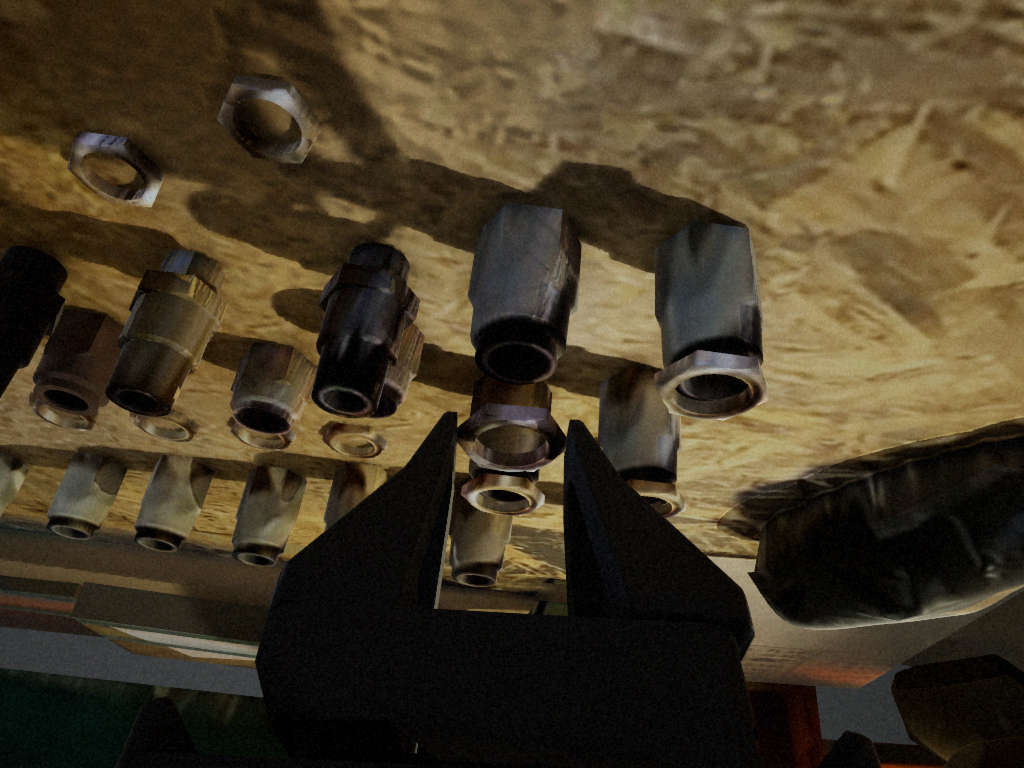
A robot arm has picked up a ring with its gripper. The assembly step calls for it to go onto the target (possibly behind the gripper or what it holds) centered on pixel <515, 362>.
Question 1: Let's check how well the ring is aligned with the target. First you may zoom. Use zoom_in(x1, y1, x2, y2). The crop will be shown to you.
zoom_in(410, 310, 590, 490)
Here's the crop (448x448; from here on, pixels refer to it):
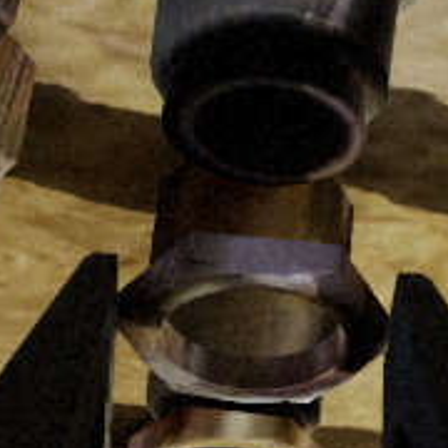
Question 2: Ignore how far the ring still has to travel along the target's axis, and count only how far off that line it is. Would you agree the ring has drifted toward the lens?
No
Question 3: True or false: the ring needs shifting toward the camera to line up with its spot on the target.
True
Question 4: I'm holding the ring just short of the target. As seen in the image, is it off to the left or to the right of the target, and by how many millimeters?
To the right, 1.1 mm
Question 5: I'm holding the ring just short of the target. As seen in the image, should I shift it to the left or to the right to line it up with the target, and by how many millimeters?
To the left, 1.1 mm
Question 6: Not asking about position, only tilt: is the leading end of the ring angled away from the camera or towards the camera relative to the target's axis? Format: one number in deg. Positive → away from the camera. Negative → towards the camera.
+5.2
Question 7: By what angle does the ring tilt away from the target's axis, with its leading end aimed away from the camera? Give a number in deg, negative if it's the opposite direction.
+5.2
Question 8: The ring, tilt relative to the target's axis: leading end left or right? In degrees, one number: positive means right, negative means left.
-3.1
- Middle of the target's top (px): (263, 130)
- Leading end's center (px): (253, 308)
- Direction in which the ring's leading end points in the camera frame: [0.04, -0.80, 0.60]
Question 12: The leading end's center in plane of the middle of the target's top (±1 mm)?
No
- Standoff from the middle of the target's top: 14.9 mm
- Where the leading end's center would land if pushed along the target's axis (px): (267, 187)
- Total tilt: 6.0°
